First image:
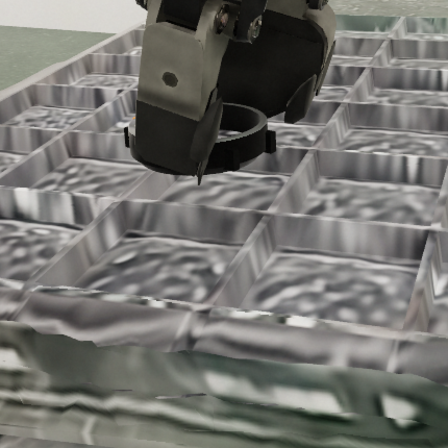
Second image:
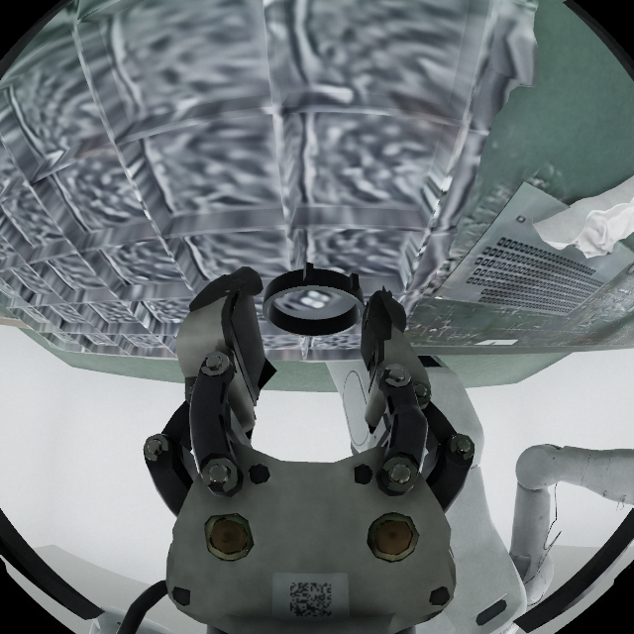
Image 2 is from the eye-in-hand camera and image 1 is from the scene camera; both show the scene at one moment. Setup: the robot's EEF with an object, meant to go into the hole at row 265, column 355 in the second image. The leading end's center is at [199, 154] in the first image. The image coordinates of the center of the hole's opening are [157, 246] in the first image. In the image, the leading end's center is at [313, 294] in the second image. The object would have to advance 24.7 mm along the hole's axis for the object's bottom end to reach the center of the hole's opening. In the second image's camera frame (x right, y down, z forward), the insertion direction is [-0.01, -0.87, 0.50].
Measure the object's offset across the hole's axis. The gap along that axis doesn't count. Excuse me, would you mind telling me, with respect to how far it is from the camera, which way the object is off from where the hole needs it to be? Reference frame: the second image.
Too near the camera
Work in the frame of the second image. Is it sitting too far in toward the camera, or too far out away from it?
Too far in toward the camera
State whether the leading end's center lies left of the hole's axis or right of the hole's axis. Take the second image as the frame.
left
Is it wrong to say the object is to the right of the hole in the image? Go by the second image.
Yes
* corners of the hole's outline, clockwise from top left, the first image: [34, 282], [122, 200], [265, 214], [202, 304]
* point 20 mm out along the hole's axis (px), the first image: [153, 190]
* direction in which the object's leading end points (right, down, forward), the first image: [0.04, 0.93, 0.36]
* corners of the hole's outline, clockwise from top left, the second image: [292, 229], [425, 231], [400, 293], [298, 293]
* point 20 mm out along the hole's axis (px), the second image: [358, 295]
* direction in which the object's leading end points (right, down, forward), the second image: [0.01, -0.88, 0.48]
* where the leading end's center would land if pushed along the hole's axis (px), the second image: [313, 256]
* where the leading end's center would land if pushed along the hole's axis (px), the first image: [203, 220]
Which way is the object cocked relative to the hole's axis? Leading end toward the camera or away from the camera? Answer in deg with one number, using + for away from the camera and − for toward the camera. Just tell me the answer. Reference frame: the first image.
-1
